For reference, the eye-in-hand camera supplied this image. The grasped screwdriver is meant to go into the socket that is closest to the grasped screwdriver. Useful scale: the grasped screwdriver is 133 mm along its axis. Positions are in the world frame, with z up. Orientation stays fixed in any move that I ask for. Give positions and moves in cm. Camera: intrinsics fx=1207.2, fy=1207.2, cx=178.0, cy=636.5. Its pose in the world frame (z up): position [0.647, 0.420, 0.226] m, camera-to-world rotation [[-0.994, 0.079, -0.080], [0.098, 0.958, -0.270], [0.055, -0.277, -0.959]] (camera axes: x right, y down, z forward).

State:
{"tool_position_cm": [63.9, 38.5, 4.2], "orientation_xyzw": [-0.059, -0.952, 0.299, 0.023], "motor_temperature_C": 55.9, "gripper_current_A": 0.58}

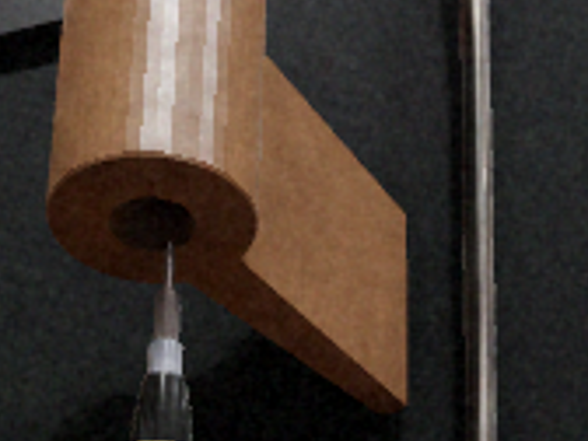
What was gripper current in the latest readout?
0.58 A

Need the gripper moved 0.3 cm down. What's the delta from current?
[0.0, 0.0, -0.3]

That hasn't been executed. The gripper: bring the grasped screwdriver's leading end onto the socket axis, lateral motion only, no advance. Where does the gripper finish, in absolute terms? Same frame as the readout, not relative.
[64.2, 38.5, 4.4]
